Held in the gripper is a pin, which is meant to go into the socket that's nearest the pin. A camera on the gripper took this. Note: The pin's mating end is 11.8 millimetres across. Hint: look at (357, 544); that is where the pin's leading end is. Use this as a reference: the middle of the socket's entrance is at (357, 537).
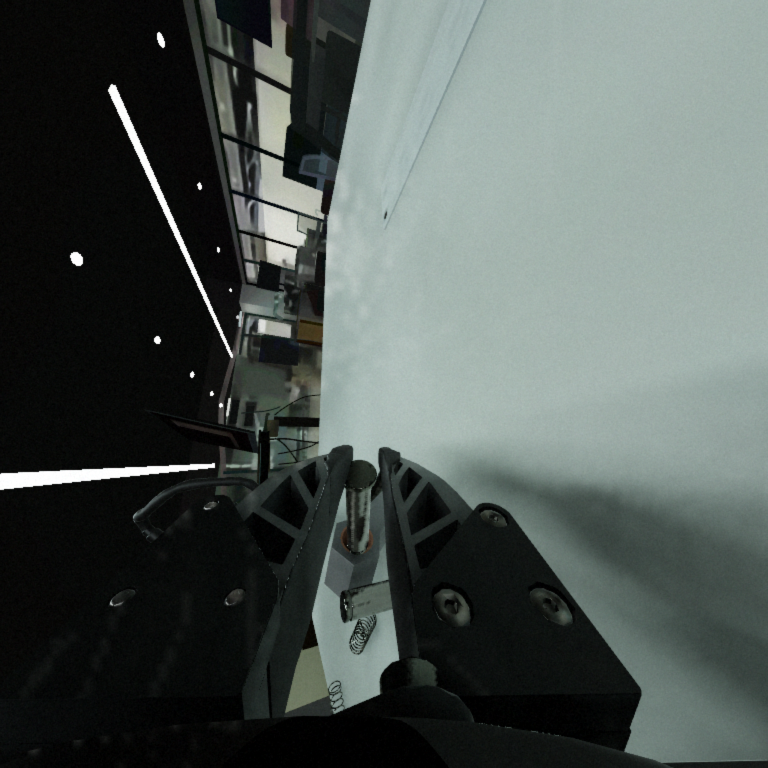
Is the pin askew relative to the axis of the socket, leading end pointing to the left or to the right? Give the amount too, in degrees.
7 degrees right
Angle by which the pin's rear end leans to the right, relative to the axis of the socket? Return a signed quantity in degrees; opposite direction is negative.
-7
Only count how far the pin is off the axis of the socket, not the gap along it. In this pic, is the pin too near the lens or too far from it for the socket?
Too near
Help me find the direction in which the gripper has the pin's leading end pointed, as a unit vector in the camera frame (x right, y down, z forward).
[-0.06, 0.87, 0.49]
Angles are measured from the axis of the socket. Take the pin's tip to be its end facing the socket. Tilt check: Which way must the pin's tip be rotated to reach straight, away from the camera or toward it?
The tip must be rotated 12° toward the camera.
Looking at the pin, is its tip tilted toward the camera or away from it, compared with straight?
away
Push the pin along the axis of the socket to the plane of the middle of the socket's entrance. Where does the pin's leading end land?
(356, 549)
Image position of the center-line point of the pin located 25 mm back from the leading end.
(358, 517)
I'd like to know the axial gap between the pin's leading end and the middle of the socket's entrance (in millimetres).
4
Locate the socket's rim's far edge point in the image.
(360, 525)
